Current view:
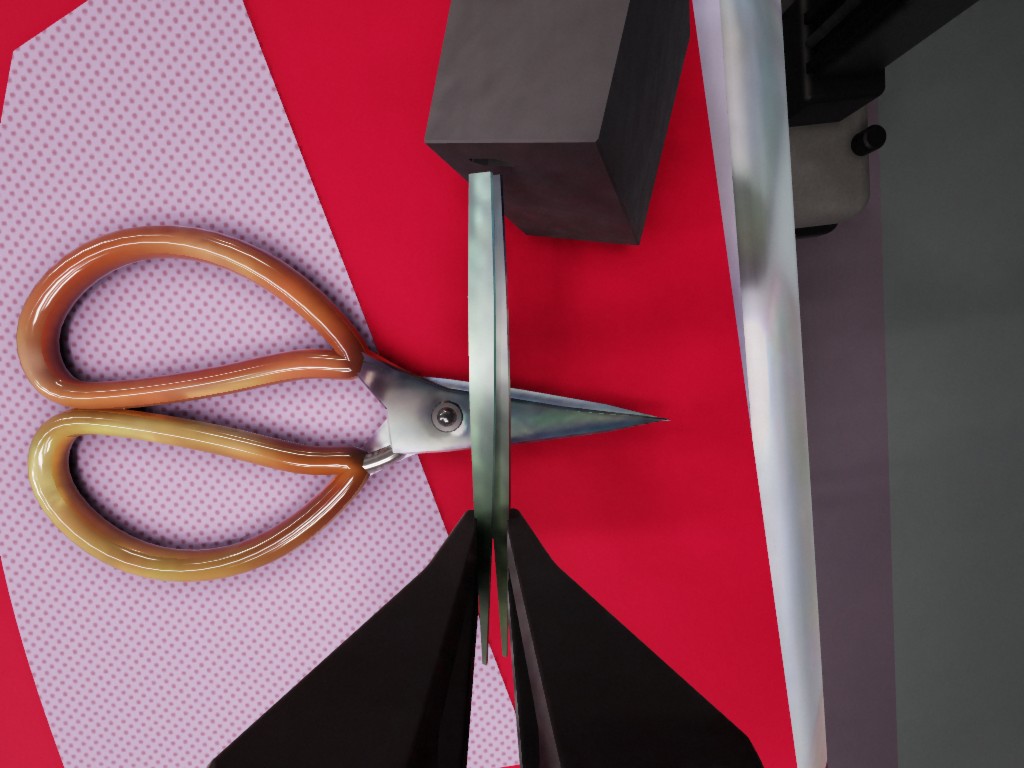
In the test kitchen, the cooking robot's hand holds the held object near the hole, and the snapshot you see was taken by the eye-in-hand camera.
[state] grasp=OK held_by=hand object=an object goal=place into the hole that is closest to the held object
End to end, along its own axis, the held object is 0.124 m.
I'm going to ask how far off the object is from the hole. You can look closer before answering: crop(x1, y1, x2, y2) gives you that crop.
crop(320, 110, 580, 370)
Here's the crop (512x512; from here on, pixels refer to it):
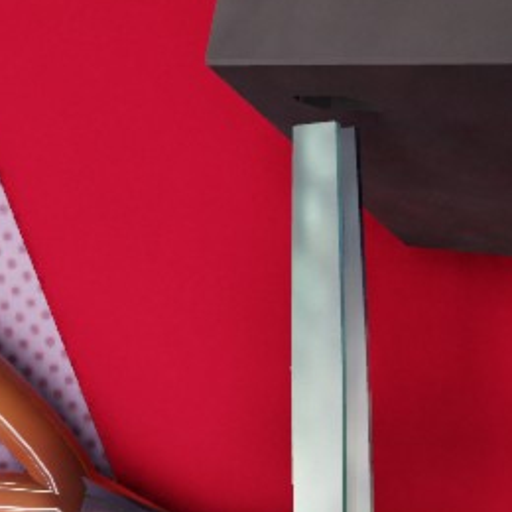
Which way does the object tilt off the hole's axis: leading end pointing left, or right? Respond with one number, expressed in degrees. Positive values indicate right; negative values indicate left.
-14
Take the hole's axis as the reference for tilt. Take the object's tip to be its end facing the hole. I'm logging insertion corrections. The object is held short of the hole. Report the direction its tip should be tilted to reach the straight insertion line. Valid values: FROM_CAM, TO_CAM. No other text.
FROM_CAM
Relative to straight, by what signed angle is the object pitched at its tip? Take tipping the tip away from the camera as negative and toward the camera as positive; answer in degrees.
+7°
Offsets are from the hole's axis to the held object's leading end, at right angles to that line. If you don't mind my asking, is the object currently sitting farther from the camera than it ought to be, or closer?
closer
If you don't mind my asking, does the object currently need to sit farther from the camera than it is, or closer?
farther
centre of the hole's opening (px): (337, 103)
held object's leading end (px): (325, 124)
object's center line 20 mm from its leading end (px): (329, 324)
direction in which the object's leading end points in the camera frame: [-0.01, -0.97, -0.24]
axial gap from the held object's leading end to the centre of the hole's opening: 6.0 mm
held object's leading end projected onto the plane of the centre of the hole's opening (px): (337, 64)
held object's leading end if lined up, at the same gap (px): (325, 156)
